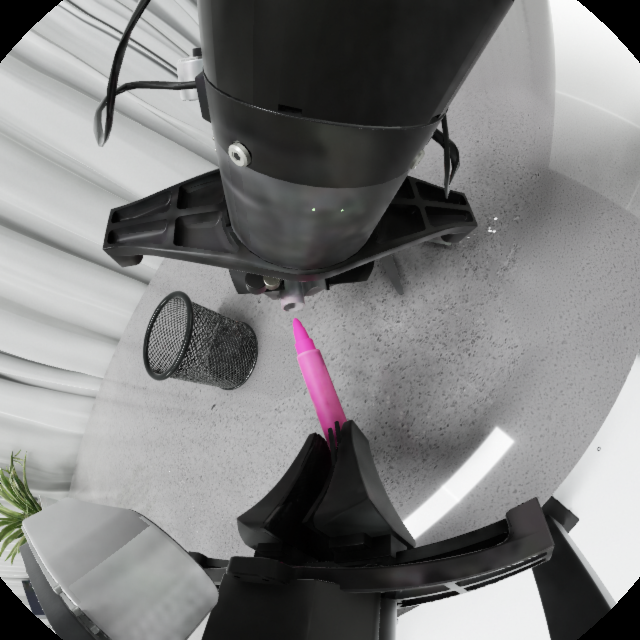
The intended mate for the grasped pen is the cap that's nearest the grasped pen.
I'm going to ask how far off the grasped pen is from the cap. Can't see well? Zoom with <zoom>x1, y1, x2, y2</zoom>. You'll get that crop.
<zoom>240, 260, 340, 360</zoom>
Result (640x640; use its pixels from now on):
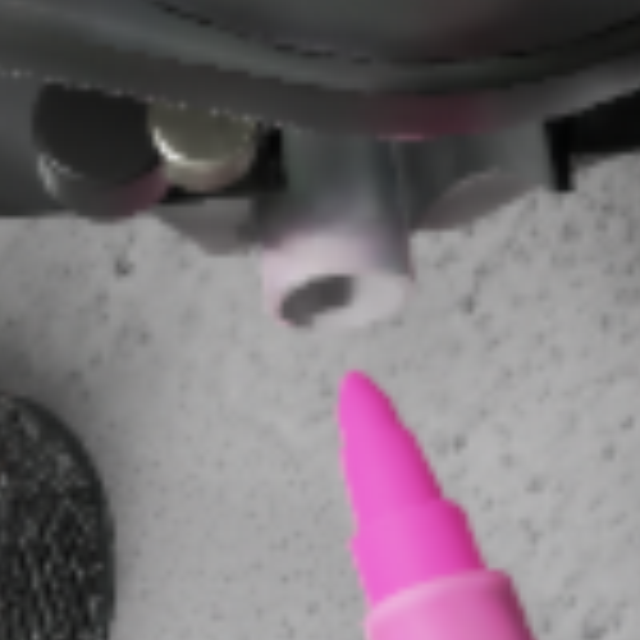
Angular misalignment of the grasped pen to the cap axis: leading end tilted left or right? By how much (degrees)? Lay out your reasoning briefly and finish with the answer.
Leading end at (351, 373)
20 mm back along its center line: (416, 554)
If it were straight, that would be at (378, 564)
The difference has a component of 38.8 px right
At about 10.5 px/mm, that's 38.8 / 10.5 = 3.7 mm
Its back end leans asin(3.7 / 20) = 11° that way, so its leading end points left
Answer: 11 deg left
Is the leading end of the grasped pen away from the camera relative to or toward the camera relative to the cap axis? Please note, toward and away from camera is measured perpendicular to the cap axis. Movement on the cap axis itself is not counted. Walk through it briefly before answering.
Leading end at (351, 373), cap at (340, 303)
Gap along the axis ≈ 5.9 mm
Pushed straight in, it lands at (343, 319)
Its miss has a component of 16.7 px away from the camera
Scale that way ≈ 4.22 px/mm
Offset = 16.7 / 4.22 = 4.0 mm
Answer: away
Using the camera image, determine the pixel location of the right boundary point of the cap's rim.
(403, 294)
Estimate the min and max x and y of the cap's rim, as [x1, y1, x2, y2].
[277, 274, 403, 330]
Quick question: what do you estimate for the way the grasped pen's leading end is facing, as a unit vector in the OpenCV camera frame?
[-0.34, -0.87, 0.37]
